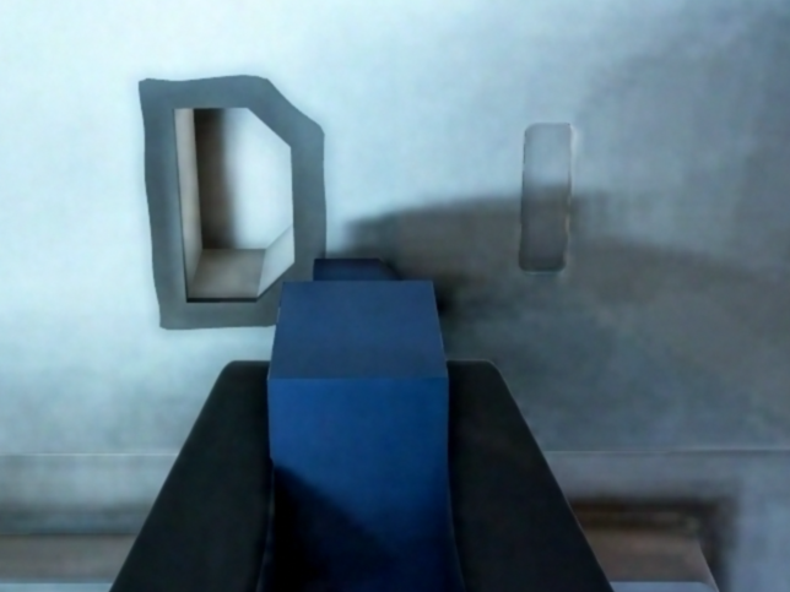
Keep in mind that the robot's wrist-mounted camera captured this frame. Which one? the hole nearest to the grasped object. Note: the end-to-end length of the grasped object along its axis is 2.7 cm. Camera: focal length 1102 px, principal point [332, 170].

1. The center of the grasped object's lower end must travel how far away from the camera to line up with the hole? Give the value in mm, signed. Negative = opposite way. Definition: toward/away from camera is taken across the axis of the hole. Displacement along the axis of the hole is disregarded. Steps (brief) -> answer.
Leading end at [358, 343], hole at [236, 208]
Gap along the axis ≈ 1.4 mm
Pushed straight in, it lands at [358, 336]
Its miss has a component of 114.6 px away from the camera
Scale that way ≈ 10.07 px/mm
Offset = 114.6 / 10.07 = 11.4 mm
Answer: -11.4

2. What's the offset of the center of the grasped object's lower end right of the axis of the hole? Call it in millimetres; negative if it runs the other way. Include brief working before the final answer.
Leading end at [358, 343], hole at [236, 208]
Gap along the axis ≈ 1.4 mm
Pushed straight in, it lands at [358, 336]
Its miss has a component of 134.7 px right
Scale that way ≈ 11.18 px/mm
Offset = 134.7 / 11.18 = 12.0 mm
Answer: 12.0

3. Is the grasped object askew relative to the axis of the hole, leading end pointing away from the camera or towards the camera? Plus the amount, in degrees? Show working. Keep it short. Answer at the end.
Leading end at [358, 343]
20 mm back along its center line: [359, 464]
If it were straight, that would be at [360, 480]
The difference has a component of 15.0 px towards the camera
At about 11.49 px/mm, that's 15.0 / 11.49 = 1.3 mm
Its rear end leans asin(1.3 / 20) = 4° that way, so its leading end points away from the camera
Answer: Away, 4 deg

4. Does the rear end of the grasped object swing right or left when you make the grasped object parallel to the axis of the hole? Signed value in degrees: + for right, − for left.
1
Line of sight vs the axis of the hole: 23 deg
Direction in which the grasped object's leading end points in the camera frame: [0.02, -0.29, 0.96]
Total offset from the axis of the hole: 16.6 mm
